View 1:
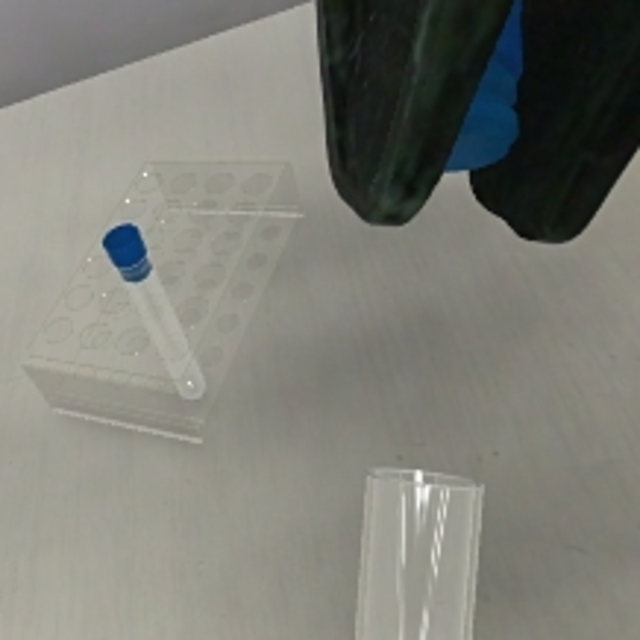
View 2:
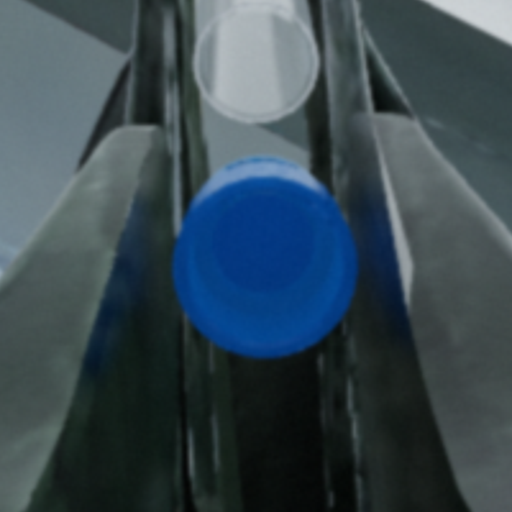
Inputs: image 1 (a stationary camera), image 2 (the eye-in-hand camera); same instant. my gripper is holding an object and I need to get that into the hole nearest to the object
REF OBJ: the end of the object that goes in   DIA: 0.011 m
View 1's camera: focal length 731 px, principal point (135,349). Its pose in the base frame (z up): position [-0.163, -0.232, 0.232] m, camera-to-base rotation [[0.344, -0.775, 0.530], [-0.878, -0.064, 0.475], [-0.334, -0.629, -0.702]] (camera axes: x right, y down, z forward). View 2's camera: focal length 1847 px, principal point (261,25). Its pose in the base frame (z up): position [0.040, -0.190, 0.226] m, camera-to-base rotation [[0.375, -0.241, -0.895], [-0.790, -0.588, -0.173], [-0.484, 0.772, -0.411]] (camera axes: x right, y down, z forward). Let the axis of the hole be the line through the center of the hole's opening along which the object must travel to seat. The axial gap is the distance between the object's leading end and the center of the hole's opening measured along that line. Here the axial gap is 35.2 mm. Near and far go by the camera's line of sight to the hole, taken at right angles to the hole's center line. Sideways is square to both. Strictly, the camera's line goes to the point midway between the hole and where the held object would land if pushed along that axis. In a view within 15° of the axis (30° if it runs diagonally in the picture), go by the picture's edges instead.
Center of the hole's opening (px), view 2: (256,63)
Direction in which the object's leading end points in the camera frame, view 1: [-0.05, 0.98, -0.18]
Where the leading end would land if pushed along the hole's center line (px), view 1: (436,481)
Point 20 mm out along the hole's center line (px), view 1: (437,296)
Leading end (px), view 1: (461,154)
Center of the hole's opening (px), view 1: (423,477)
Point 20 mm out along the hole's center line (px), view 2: (260,127)
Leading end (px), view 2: (262,221)
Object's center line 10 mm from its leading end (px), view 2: (263,247)
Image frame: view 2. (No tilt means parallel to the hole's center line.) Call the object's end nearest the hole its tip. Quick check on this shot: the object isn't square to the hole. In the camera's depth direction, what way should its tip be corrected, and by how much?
Toward the camera, 10°
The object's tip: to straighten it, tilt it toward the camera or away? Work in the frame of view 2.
Toward, by 10°.
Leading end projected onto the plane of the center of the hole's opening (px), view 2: (254,90)
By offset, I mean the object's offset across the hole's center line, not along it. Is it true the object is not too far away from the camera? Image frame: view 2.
No
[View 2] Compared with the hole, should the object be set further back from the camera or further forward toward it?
Further forward
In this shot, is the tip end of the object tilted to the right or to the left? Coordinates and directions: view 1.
It's tilted to the right.
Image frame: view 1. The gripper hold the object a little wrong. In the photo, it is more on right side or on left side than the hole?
Right side
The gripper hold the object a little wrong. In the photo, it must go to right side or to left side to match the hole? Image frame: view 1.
Left side
